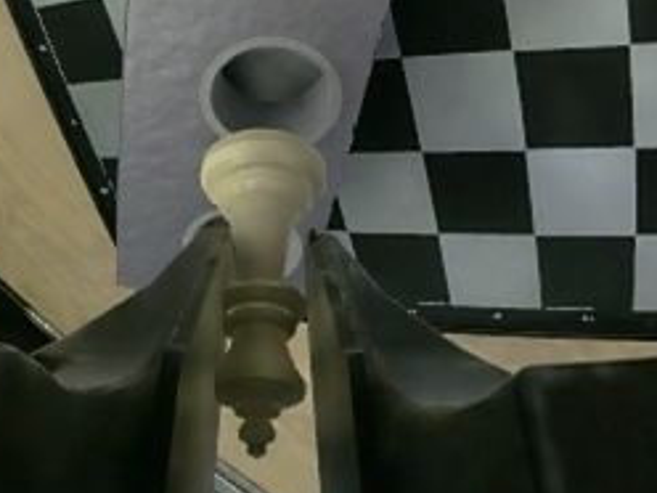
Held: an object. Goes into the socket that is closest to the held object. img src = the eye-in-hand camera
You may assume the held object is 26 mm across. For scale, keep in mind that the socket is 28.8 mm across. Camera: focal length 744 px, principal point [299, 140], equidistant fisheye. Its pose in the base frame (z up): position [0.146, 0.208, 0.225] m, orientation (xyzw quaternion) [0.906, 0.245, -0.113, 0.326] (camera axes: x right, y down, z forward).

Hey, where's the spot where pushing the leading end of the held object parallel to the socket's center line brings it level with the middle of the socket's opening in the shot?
[266, 99]
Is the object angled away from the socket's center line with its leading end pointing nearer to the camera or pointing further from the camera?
Nearer
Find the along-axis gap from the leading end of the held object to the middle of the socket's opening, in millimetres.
25.6
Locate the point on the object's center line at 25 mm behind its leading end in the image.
[260, 271]
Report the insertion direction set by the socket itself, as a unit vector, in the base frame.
[-0.36, -0.10, -0.93]
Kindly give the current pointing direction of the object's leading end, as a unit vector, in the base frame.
[-0.42, 0.07, -0.90]
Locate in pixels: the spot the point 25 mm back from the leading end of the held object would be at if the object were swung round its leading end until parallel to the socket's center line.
[260, 257]
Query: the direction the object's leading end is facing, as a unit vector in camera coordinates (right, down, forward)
[-0.01, -0.75, 0.67]
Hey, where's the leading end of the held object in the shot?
[263, 169]
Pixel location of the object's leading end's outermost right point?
[325, 171]
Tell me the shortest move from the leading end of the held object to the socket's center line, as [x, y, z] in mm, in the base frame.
[0.7, 0.6, -0.4]
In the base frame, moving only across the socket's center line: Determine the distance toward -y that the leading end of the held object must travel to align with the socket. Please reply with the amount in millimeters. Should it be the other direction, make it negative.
-0.6
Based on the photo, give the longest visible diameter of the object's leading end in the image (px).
123
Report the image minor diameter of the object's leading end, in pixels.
78
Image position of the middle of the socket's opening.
[270, 98]
